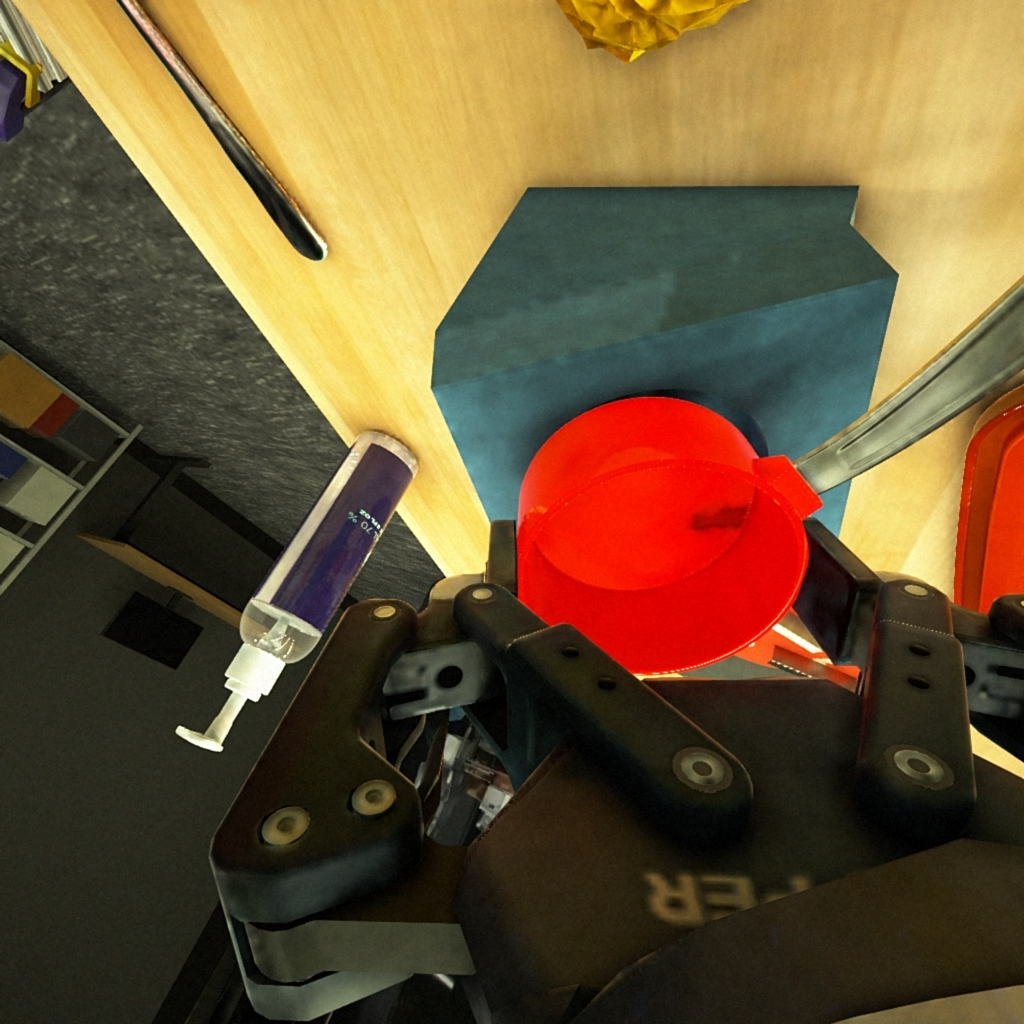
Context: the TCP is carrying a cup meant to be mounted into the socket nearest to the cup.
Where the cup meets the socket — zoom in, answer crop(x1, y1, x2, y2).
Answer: crop(370, 240, 890, 760)
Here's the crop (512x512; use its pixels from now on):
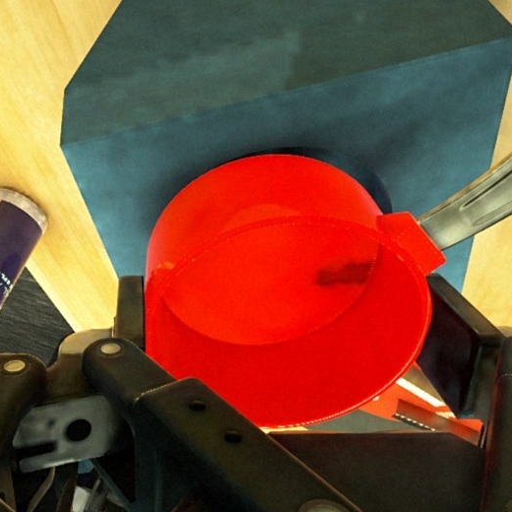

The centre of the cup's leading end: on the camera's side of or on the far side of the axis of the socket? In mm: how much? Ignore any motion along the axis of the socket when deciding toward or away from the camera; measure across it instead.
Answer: 4.1 mm to the camera's side

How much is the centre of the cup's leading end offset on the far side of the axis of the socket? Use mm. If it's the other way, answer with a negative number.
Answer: -4.1

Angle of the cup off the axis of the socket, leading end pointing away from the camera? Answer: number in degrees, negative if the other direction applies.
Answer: +12.1

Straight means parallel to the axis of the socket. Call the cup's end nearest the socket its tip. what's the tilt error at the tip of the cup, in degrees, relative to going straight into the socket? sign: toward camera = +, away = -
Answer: -12.1°

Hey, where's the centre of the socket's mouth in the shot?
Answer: (270, 243)

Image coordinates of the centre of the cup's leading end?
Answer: (262, 258)

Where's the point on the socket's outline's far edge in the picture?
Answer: (287, 310)

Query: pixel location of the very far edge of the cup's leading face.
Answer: (283, 339)

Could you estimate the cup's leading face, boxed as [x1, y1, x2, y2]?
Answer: [147, 152, 381, 342]

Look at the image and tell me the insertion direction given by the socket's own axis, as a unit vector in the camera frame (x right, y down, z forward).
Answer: [-0.04, -0.74, 0.67]

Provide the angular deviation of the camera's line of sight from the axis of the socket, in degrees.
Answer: 47.5

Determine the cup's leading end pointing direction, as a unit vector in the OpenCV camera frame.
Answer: [0.02, -0.59, 0.81]

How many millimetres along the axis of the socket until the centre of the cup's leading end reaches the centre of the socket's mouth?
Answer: 9.2 mm

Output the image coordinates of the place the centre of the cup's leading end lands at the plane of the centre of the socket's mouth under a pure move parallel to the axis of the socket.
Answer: (257, 237)

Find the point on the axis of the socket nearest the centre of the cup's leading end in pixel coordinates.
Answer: (276, 264)

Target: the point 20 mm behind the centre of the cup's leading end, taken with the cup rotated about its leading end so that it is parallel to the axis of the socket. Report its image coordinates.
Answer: (275, 310)
